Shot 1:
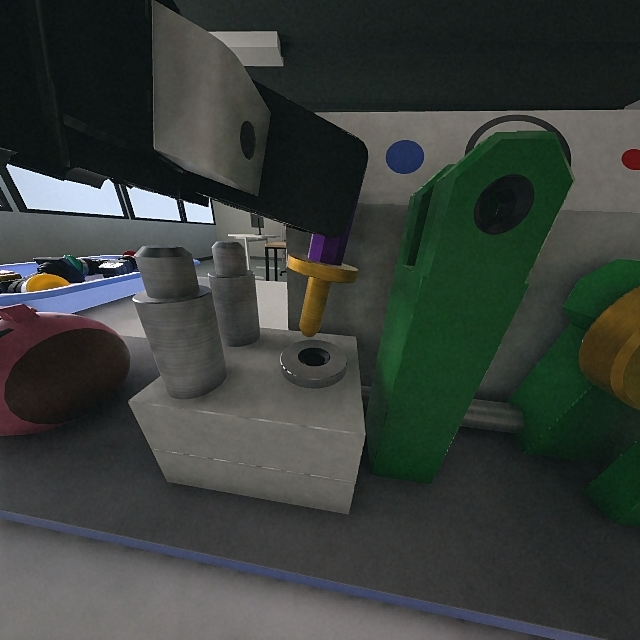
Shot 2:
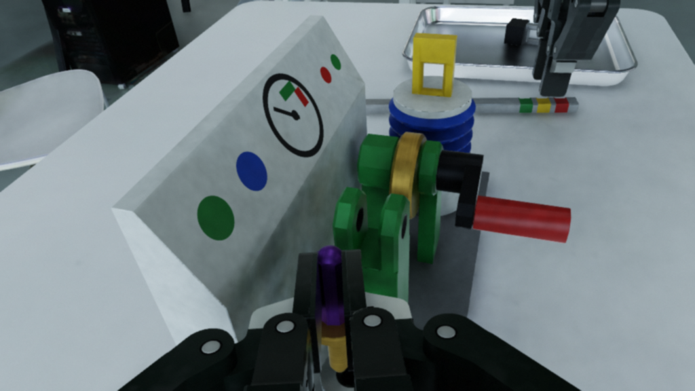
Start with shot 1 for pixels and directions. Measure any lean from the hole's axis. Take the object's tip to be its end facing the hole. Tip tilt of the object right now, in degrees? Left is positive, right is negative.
+10°
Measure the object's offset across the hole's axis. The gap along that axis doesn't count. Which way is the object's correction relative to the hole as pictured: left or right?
Right
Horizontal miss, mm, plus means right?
-2.6 mm
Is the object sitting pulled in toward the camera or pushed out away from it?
Pushed out away from the camera, 3.7 mm.
